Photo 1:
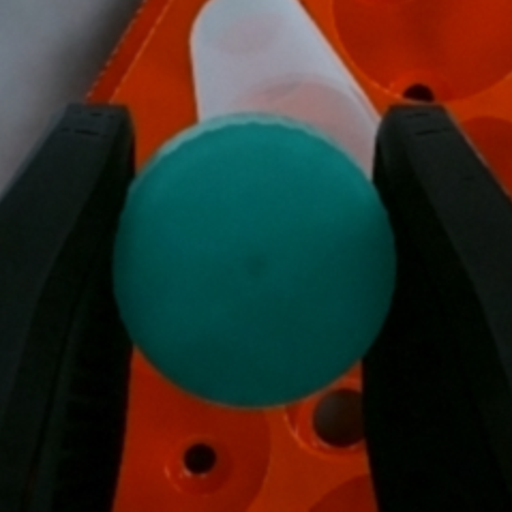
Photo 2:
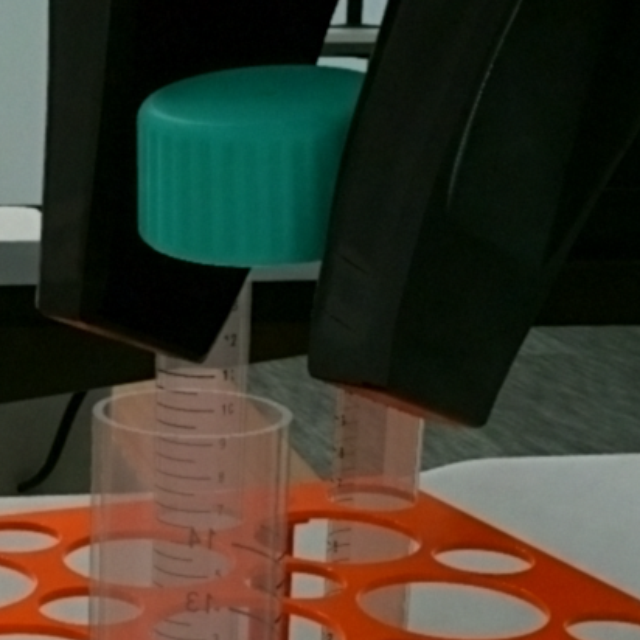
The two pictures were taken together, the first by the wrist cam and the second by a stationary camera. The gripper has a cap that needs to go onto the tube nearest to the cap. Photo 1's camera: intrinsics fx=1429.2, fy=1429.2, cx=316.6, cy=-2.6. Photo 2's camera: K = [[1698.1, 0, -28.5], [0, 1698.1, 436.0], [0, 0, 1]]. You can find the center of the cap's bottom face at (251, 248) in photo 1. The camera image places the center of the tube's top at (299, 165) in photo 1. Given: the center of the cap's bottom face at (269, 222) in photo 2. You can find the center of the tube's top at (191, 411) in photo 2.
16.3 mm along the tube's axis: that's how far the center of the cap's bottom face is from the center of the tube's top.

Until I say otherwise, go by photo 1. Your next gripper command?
Tilt the cap's rear end 11 degrees away from the viewer, pivoting on its leading end. Shift the cap 5.8 mm to the right and 0.7 mm toward the viewer. Then guide it straight on.
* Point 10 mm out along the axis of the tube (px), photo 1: (311, 196)
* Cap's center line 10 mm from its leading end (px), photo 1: (255, 265)
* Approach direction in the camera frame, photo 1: [-0.11, -0.14, 0.98]
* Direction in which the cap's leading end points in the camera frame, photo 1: [-0.08, 0.05, 1.00]
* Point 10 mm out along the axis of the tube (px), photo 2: (195, 295)
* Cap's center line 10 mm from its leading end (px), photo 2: (265, 101)
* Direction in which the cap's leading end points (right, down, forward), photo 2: [0.10, 0.90, 0.42]
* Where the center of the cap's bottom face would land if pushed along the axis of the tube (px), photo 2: (260, 417)
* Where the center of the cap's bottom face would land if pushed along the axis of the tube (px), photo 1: (239, 191)
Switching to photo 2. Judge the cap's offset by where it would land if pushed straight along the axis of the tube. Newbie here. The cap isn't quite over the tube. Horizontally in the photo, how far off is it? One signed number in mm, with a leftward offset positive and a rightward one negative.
-5.7 mm
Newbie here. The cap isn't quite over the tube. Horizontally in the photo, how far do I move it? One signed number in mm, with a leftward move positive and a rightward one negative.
+5.7 mm
